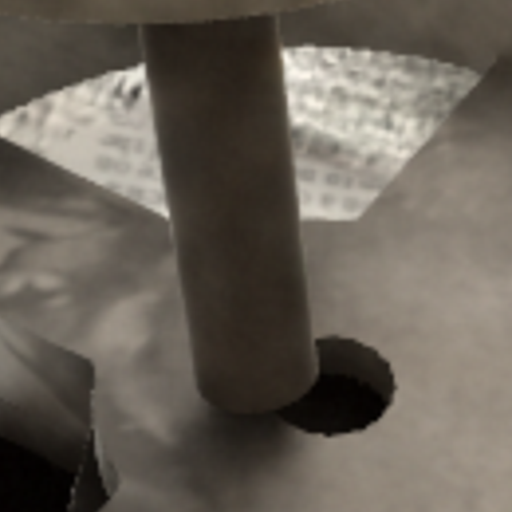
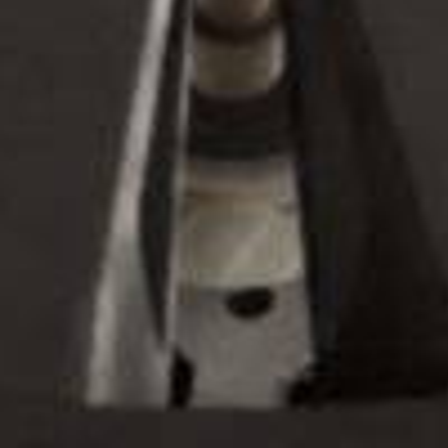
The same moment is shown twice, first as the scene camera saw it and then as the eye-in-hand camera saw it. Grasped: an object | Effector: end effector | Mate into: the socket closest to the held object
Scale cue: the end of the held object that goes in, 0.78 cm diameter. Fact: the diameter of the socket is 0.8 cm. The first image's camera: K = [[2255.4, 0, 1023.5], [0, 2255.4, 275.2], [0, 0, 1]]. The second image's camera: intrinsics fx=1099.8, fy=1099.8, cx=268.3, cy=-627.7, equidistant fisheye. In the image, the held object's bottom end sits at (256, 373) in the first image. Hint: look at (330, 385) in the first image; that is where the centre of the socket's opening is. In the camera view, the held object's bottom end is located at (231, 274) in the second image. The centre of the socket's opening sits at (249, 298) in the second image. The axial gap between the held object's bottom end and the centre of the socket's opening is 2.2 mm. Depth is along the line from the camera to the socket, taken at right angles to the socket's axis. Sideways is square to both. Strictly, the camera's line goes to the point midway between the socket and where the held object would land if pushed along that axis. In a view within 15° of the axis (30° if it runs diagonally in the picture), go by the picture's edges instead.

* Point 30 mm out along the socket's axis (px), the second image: (219, 254)
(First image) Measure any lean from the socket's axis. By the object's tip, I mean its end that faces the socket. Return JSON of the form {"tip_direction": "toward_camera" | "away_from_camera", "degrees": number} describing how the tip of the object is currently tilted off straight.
{"tip_direction": "toward_camera", "degrees": 12}
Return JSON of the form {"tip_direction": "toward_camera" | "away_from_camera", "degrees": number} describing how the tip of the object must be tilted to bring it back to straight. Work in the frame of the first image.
{"tip_direction": "away_from_camera", "degrees": 12}
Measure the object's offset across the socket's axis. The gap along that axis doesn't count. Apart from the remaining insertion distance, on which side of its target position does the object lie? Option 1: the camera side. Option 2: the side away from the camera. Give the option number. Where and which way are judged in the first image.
1
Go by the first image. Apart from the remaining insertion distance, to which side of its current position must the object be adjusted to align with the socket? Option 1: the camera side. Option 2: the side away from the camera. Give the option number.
2
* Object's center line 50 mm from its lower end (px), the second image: (232, 124)
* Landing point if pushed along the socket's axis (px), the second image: (233, 277)
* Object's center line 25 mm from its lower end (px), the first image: (213, 56)
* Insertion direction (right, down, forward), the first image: [-0.26, 0.63, 0.73]
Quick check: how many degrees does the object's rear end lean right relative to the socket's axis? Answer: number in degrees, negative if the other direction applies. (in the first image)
-6
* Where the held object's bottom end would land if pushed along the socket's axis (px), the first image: (256, 394)
